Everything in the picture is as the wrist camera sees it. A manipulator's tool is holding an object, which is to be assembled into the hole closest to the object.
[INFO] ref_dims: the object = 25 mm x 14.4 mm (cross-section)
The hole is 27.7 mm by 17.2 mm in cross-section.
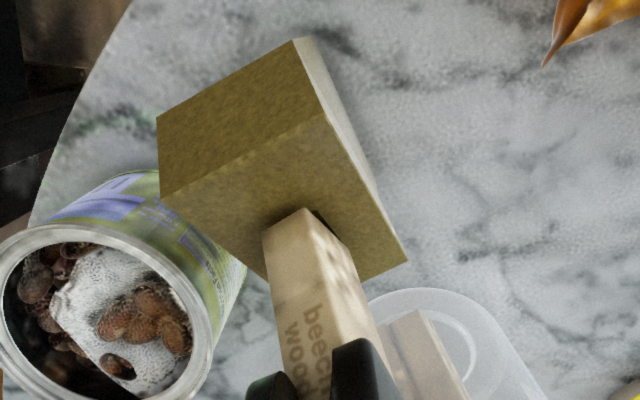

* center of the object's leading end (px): (306, 240)
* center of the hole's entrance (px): (308, 245)
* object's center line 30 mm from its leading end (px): (332, 339)
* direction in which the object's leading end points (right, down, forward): [-0.22, -0.69, 0.69]
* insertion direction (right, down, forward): [-0.27, -0.73, 0.63]
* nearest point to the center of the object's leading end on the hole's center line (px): (311, 253)
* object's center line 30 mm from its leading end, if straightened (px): (338, 342)
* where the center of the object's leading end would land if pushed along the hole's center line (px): (304, 232)
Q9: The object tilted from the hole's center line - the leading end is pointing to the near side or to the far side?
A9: far side
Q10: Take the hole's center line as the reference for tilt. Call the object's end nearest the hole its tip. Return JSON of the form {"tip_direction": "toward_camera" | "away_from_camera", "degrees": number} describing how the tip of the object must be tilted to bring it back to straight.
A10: {"tip_direction": "toward_camera", "degrees": 4.6}
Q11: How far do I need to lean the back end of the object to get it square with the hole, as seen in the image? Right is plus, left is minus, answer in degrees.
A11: 2.0°
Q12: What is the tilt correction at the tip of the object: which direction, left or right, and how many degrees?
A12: Left, 2.0°
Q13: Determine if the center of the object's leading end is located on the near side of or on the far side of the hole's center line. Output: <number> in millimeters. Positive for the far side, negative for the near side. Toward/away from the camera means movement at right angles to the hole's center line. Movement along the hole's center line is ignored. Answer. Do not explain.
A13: -7.0
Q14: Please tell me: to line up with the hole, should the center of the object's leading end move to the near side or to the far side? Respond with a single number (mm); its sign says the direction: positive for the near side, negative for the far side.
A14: -7.0
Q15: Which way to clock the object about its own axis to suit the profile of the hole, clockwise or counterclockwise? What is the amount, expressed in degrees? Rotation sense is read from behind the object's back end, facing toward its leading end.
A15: clockwise, 6.3°
